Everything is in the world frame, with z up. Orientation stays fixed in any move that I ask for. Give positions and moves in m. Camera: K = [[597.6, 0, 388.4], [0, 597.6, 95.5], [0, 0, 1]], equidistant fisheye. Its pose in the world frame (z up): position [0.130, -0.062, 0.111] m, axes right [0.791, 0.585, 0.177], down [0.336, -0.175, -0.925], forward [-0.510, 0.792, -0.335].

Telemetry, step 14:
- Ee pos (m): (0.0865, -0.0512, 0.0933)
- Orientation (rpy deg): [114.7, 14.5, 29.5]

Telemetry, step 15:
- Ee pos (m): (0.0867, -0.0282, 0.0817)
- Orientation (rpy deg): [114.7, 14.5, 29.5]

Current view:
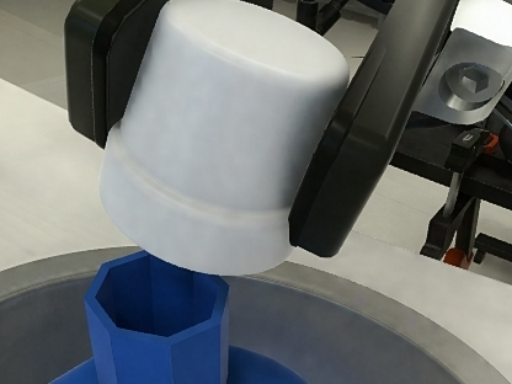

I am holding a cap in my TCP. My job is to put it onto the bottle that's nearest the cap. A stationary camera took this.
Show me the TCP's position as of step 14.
(0.0865, -0.0512, 0.0933)

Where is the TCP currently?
(0.0867, -0.0282, 0.0817)

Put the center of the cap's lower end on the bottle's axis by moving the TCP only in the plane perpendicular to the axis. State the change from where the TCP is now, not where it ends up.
(-0.0042, -0.0037, 0.0000)

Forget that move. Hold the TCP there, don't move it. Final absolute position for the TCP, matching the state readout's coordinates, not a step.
(0.0867, -0.0282, 0.0817)
